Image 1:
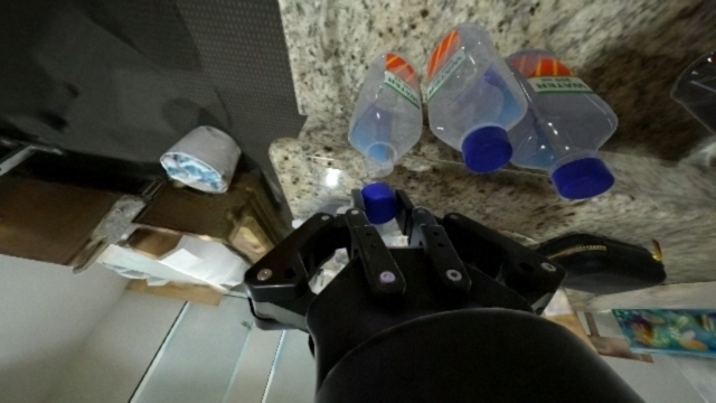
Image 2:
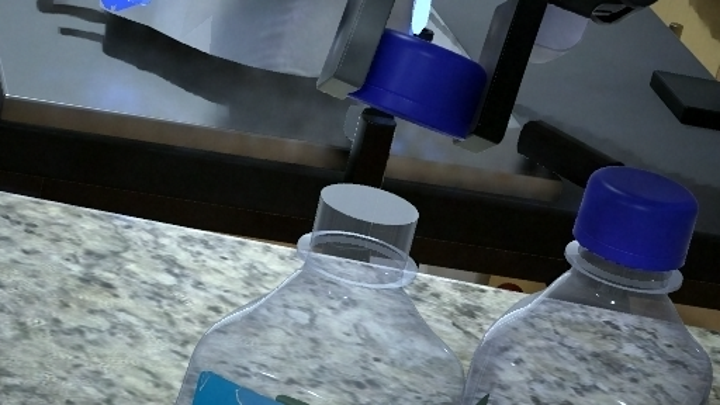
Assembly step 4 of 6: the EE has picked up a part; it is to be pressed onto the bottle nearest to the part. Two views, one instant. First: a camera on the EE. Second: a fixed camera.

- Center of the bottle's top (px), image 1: [378, 167]
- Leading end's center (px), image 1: [376, 197]
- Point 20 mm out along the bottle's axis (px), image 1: [376, 184]
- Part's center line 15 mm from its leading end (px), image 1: [378, 209]
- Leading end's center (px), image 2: [404, 118]
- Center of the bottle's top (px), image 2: [369, 203]
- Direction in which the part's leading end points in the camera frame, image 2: [-0.36, 0.93, 0.01]
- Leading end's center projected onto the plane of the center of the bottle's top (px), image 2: [378, 218]
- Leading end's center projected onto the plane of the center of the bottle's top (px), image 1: [379, 174]

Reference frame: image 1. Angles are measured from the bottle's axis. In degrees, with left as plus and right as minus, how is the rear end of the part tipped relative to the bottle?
-11°

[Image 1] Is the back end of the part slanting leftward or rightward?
It slants rightward.

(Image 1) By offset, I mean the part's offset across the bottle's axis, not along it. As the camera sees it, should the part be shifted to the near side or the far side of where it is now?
the near side

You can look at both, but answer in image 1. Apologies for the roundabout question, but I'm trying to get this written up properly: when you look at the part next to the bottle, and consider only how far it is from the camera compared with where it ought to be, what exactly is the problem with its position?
It's too far from the camera

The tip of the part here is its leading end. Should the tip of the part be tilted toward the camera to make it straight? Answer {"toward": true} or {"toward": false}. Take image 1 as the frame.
{"toward": true}

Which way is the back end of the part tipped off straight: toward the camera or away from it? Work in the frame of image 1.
The back end is tipped toward the camera.

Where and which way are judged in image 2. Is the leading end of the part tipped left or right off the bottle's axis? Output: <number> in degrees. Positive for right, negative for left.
-7

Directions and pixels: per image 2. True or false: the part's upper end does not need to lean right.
true
